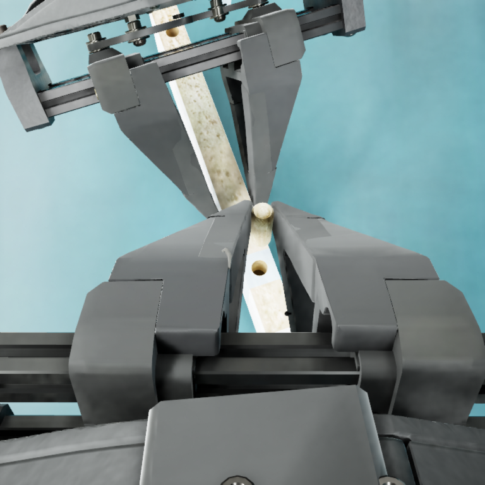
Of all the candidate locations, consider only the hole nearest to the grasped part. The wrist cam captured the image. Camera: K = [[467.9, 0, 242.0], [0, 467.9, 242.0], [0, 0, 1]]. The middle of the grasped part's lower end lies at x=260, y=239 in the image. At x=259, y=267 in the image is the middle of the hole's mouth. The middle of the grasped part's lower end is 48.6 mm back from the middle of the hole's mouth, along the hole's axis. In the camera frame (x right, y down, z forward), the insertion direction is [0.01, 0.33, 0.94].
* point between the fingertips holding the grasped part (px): x=262, y=206
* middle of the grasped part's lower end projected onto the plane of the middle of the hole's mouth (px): x=257, y=272
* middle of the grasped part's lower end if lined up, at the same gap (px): x=262, y=233
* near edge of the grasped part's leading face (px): x=259, y=248
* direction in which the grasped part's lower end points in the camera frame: [0.00, 0.39, 0.92]
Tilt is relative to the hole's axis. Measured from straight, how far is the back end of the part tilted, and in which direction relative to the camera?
4°, away from the camera
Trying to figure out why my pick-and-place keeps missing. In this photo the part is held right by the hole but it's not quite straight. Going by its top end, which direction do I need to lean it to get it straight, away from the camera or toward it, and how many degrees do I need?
Toward the camera, 4°
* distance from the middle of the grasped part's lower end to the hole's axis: 2.5 mm
